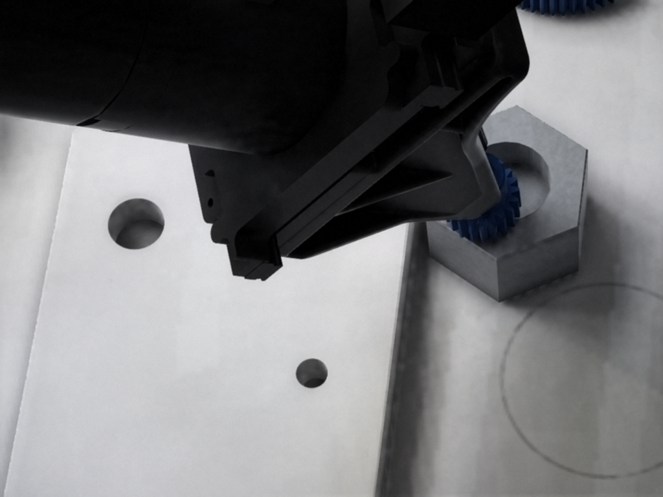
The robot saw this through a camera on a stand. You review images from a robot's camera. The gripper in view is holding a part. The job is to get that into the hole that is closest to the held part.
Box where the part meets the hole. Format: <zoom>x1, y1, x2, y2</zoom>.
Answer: <zoom>340, 110, 590, 360</zoom>
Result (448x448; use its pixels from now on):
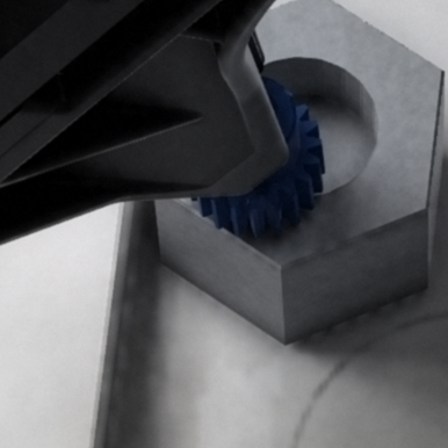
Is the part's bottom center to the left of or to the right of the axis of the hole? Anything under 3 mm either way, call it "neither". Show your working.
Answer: Bottom at (255, 175), hole at (299, 126)
Gap along the axis ≈ 1.9 mm
Pushed straight in, it lands at (256, 181)
Its miss has a component of 45.9 px to the left
Scale that way ≈ 6.21 px/mm
Offset = 45.9 / 6.21 = 7.4 mm
=> Left
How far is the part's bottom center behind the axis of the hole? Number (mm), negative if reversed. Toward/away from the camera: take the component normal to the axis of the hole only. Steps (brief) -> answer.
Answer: Bottom at (255, 175), hole at (299, 126)
Gap along the axis ≈ 1.9 mm
Pushed straight in, it lands at (256, 181)
Its miss has a component of 51.6 px toward the viewer
Scale that way ≈ 5.5 px/mm
Offset = 51.6 / 5.5 = 9.4 mm
=> -9.4
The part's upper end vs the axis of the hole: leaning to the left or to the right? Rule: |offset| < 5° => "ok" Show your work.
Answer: Bottom at (255, 175)
10 mm back along its center line: (251, 148)
If it were straight, that would be at (253, 146)
The difference has a component of 2.2 px to the left
At about 6.31 px/mm, that's 2.2 / 6.31 = 0.3 mm
Its upper end leans asin(0.3 / 10) = 2° that way, so its bottom points to the right
=> ok
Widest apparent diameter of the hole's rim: 159 px
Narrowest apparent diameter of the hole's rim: 139 px
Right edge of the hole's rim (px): (378, 122)
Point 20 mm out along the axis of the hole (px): (296, 67)
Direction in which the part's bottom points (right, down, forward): [0.11, 0.42, 0.90]
